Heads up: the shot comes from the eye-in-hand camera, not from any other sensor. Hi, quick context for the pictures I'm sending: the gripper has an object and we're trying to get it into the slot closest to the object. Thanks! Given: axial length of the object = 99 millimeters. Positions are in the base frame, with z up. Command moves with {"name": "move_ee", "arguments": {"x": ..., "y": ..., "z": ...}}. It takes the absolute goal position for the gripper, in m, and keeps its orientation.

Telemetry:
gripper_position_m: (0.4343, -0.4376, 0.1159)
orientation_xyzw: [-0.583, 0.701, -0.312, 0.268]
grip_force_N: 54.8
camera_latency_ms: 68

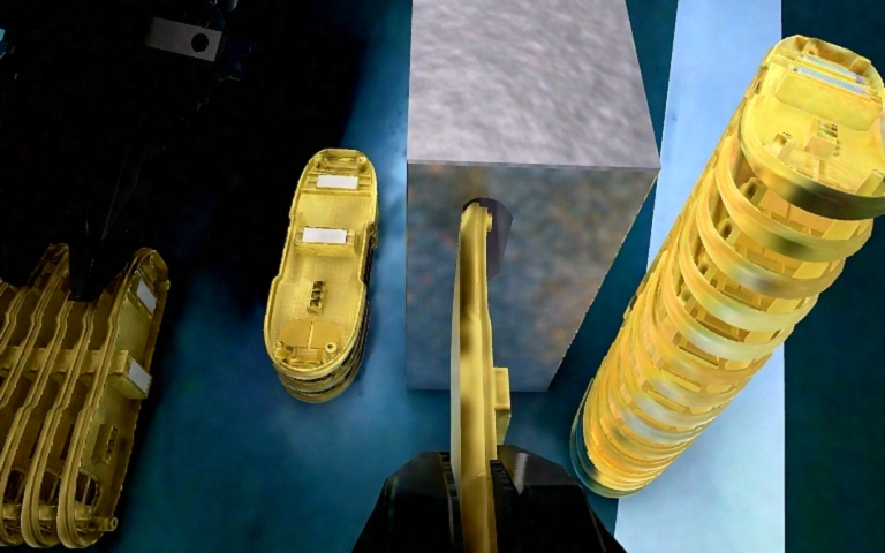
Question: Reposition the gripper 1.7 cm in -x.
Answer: {"name": "move_ee", "arguments": {"x": 0.4173, "y": -0.4376, "z": 0.1159}}

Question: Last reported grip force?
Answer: 54.8 N
